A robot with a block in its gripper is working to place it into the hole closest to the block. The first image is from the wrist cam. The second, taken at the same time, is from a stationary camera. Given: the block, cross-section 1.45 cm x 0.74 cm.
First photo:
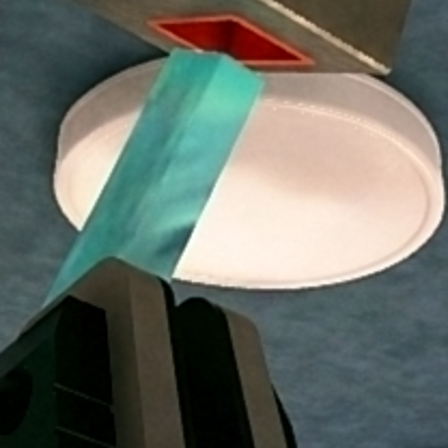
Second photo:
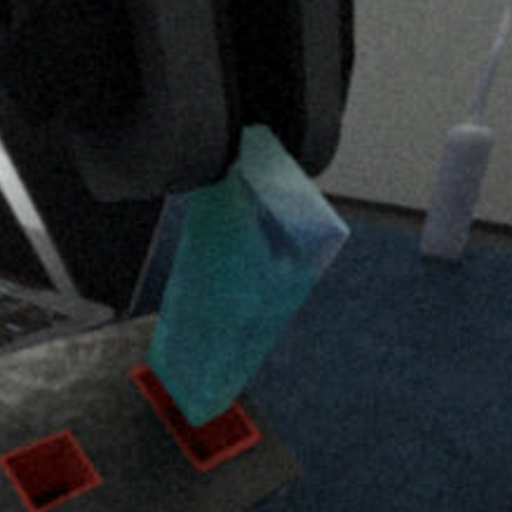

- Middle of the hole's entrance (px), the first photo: (226, 41)
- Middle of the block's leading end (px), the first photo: (218, 62)
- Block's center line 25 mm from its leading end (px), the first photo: (133, 235)
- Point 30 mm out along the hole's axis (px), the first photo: (149, 254)
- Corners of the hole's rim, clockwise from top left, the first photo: (155, 24), (233, 19), (304, 60), (221, 60)
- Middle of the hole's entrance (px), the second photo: (196, 404)
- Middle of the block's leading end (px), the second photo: (187, 386)
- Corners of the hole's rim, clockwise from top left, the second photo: (136, 374), (194, 353), (254, 433), (199, 463)
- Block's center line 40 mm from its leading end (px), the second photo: (275, 199)
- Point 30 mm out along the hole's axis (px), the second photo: (252, 281)
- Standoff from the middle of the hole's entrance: 3.8 mm
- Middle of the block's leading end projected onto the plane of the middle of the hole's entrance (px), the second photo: (182, 398)
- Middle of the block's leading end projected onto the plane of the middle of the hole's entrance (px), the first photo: (227, 36)
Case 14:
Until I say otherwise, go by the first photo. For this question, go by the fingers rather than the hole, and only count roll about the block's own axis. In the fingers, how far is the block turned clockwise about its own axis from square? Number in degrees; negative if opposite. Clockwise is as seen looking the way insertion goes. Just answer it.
-6.5
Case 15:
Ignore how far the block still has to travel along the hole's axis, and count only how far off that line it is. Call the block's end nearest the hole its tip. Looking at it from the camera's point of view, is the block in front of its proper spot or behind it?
front
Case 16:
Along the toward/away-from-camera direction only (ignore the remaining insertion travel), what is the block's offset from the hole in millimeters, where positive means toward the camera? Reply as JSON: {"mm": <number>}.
{"mm": 2.8}
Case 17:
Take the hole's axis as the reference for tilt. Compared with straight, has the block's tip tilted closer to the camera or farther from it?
Closer to the camera.
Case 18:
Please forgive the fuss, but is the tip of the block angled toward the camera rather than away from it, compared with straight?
Yes
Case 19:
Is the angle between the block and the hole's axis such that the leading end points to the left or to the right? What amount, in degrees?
Right, 6.2°
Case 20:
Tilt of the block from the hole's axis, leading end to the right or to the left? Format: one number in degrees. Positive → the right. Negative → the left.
6.2
